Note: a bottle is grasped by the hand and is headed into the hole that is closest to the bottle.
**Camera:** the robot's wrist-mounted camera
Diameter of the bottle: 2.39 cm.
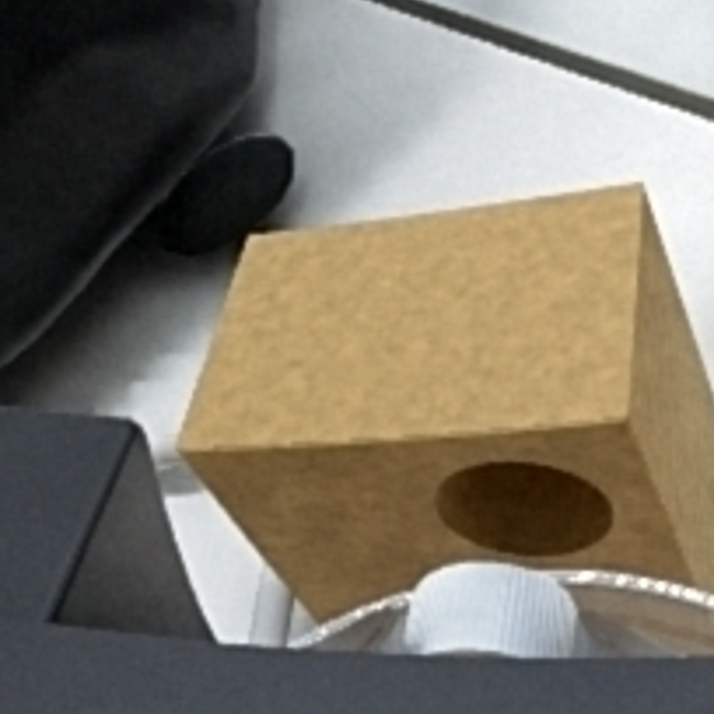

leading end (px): (494, 606)
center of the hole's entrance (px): (523, 511)
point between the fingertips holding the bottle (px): (482, 638)
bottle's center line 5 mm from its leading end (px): (490, 638)
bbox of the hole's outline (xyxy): [434, 461, 614, 556]
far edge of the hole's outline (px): (517, 555)
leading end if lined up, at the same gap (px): (503, 652)
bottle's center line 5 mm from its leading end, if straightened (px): (489, 640)
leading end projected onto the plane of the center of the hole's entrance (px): (516, 459)
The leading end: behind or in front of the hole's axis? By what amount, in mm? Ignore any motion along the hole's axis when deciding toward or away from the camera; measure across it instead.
13.4 mm in front
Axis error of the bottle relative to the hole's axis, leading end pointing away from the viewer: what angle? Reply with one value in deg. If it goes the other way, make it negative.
+6
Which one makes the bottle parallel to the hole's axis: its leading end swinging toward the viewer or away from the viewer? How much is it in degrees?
6 deg toward
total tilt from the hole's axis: 6 deg
